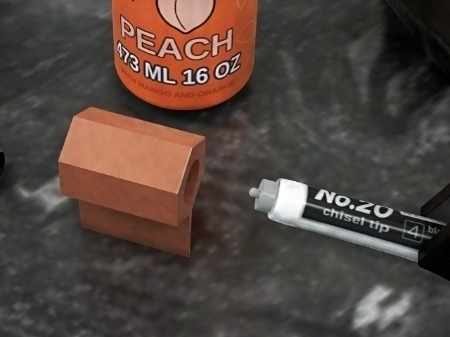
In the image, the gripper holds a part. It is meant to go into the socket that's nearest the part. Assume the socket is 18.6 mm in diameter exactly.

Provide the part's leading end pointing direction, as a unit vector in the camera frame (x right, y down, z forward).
[-0.95, -0.27, -0.14]

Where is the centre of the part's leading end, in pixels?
[249, 191]

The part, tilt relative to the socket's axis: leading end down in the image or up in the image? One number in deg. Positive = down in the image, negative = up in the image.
0

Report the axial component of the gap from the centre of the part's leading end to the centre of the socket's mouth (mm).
23.0 mm

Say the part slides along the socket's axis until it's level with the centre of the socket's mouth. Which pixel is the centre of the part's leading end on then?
[193, 176]

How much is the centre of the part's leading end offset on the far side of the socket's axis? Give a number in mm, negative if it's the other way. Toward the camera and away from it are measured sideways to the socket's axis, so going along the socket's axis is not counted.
+1.6

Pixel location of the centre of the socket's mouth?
[191, 181]

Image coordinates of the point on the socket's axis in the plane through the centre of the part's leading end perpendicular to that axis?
[247, 196]

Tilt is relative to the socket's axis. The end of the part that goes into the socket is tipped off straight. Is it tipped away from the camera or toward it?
toward

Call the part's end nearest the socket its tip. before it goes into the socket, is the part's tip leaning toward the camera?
yes

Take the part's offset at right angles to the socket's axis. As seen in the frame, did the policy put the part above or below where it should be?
Above

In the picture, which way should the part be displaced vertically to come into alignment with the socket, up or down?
Down

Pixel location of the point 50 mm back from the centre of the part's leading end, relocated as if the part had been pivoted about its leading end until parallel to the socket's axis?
[372, 224]

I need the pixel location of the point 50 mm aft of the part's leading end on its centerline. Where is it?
[368, 224]
